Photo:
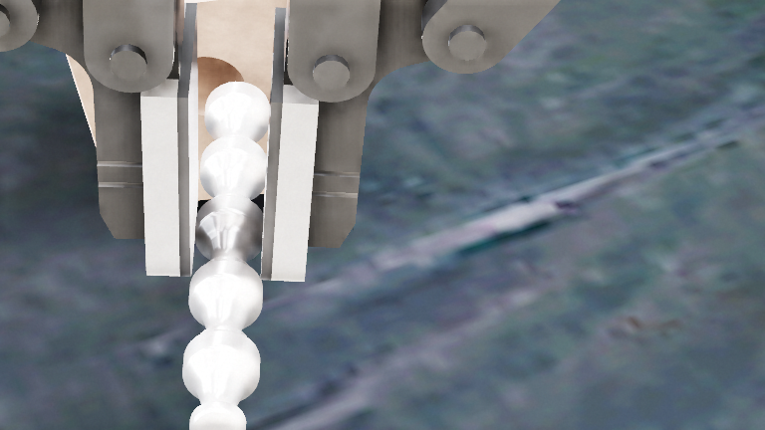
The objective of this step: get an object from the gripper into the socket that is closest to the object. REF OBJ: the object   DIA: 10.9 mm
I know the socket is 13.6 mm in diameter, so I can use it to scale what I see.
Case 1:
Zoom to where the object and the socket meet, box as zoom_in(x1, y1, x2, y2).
zoom_in(70, 0, 400, 330)
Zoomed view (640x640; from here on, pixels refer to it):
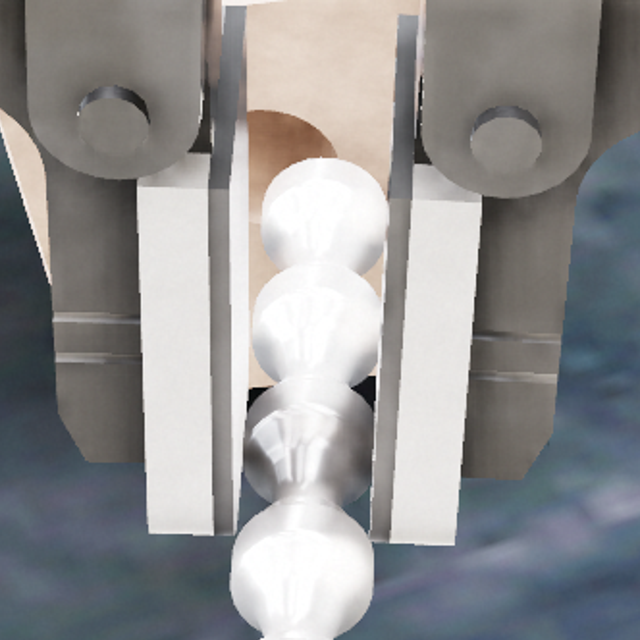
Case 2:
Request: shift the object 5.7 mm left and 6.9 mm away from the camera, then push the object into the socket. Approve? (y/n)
No. Tilt the object's tail end 7 deg away from the camera, pivoting on its leading end. Then make that move, and slide it straight in.
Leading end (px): (325, 208)
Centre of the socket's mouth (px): (265, 167)
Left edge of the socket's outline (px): (190, 160)
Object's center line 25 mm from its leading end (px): (314, 375)
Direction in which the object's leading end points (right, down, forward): [-0.02, -0.60, 0.80]
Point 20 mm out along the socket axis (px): (250, 314)
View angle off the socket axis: 40 deg
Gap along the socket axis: 12.8 mm
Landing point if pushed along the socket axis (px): (333, 115)
